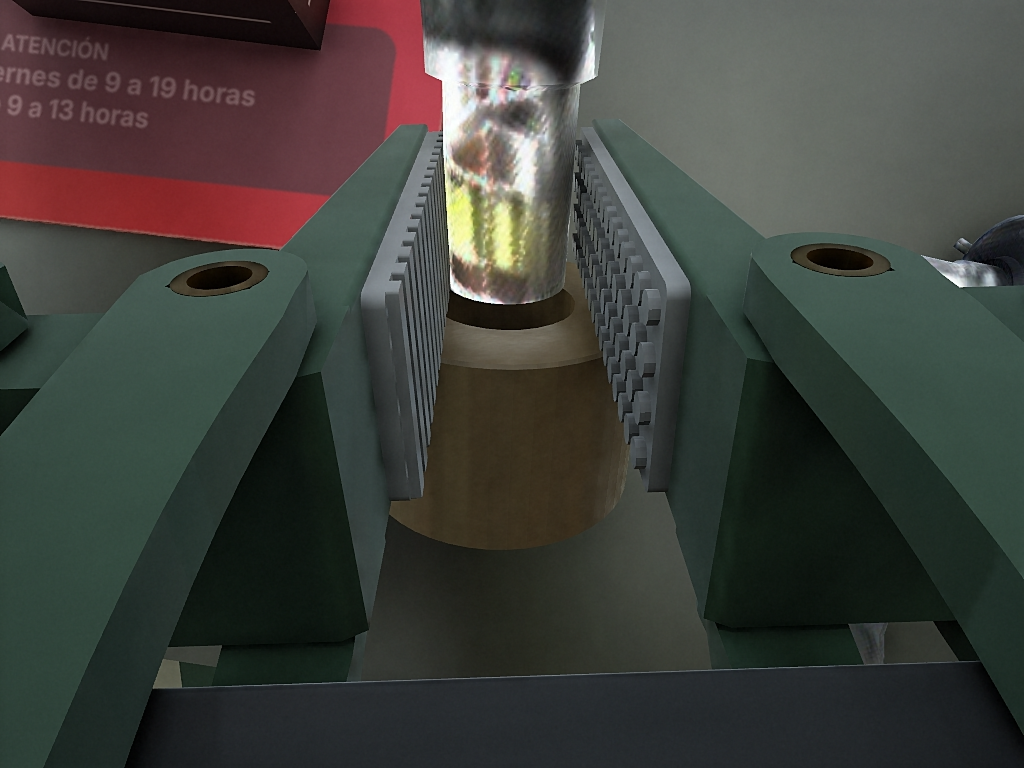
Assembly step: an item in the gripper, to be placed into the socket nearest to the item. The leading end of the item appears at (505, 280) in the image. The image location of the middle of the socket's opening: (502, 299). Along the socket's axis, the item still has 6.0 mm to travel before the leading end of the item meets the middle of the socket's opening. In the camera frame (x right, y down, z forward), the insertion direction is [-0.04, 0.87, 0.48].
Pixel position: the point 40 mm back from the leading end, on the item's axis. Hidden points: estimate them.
(511, 16)
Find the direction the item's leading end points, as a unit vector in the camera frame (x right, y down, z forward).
[-0.03, 0.87, 0.50]
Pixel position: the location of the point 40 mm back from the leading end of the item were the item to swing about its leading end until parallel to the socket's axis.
(514, 16)
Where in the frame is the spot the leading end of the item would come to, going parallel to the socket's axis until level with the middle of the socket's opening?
(504, 312)
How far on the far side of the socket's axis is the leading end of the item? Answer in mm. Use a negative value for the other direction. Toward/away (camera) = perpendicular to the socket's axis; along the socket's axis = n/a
-6
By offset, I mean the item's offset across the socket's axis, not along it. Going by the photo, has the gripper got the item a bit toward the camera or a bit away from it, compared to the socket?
A bit toward the camera, 6 mm.
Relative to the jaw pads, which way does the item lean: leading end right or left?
Left
